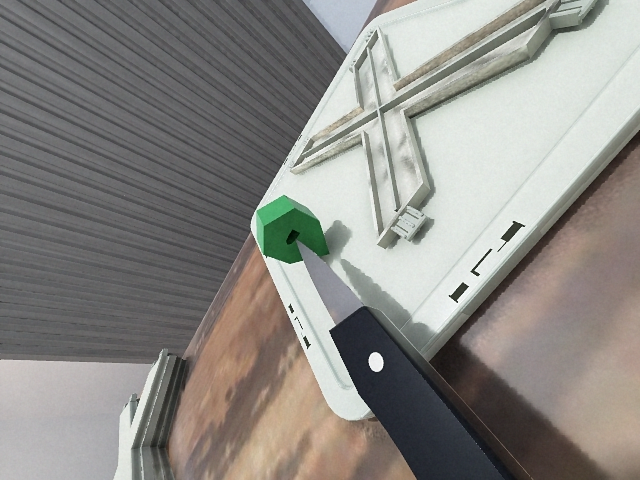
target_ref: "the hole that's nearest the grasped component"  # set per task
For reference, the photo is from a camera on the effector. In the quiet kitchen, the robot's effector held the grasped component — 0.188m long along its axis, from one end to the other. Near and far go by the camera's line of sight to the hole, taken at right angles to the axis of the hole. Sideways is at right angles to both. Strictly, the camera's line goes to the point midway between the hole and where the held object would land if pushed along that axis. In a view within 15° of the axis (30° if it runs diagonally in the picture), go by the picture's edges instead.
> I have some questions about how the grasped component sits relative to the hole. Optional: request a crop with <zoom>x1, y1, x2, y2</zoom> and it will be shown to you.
<zoom>250, 210, 350, 310</zoom>
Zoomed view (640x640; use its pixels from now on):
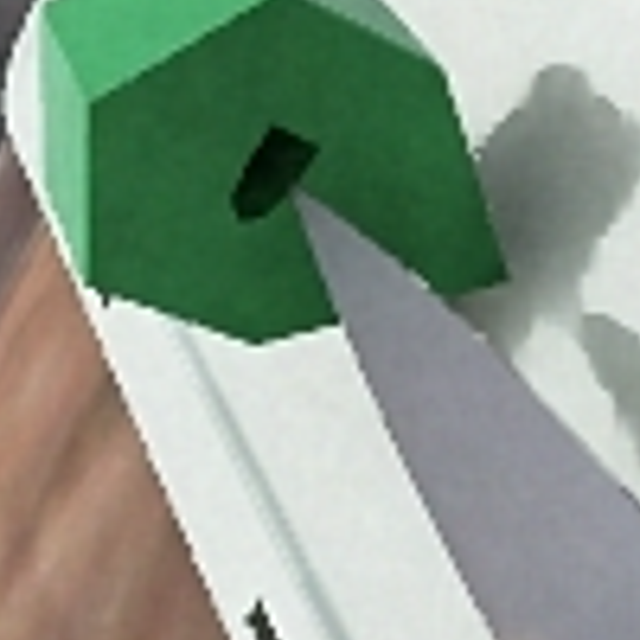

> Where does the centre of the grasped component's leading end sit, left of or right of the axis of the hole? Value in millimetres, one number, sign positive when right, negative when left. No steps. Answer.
1.6

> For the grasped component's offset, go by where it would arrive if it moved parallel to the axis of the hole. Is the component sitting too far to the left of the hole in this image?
No

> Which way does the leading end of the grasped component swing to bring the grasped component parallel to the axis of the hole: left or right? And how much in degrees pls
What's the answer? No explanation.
1° right

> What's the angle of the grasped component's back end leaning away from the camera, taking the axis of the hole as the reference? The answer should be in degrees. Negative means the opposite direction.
-1

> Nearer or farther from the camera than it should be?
farther

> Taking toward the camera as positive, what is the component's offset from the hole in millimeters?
-1.9 mm

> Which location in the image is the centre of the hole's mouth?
(268, 179)

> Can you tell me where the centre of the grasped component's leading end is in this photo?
(292, 185)

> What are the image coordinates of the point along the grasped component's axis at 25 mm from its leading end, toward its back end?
(388, 327)

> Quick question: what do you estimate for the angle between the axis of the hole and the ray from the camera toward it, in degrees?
36

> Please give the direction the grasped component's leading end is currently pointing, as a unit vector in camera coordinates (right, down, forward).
[-0.41, -0.49, 0.77]

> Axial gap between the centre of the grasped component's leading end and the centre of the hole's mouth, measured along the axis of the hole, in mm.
0.4 mm

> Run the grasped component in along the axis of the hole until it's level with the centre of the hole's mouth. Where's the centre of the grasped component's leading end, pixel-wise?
(290, 183)

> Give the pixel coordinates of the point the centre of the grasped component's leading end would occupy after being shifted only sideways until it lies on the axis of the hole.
(269, 181)
